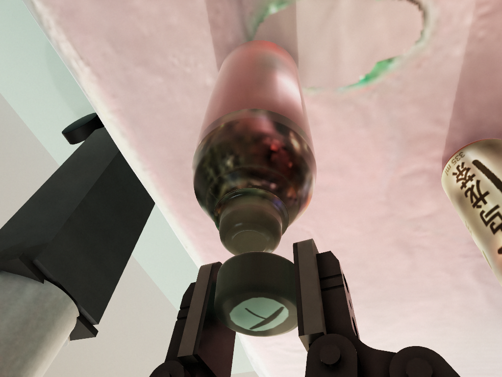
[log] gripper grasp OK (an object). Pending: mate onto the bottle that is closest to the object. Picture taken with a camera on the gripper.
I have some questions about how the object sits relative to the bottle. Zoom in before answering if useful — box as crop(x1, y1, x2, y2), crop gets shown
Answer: crop(180, 200, 340, 360)
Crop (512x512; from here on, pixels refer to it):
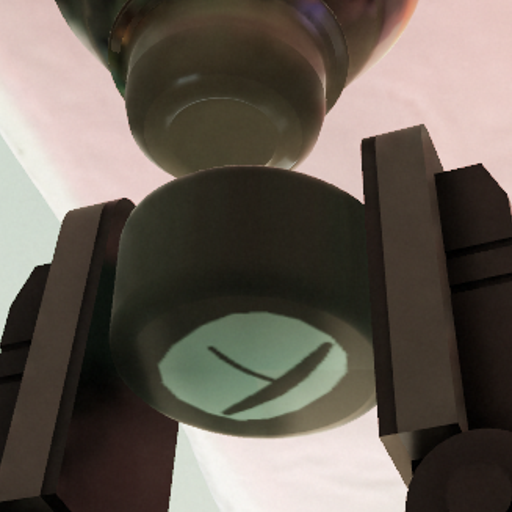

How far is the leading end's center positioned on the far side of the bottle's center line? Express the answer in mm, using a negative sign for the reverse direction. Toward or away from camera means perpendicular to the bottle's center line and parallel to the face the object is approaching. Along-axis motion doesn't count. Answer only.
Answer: -3

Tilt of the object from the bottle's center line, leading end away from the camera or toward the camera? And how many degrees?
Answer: Toward, 2°
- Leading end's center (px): x=256, y=246
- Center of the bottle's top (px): x=221, y=138
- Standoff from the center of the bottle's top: 19 mm
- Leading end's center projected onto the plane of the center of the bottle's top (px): x=264, y=124
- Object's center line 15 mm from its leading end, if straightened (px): x=249, y=365
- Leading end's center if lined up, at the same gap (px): x=209, y=260
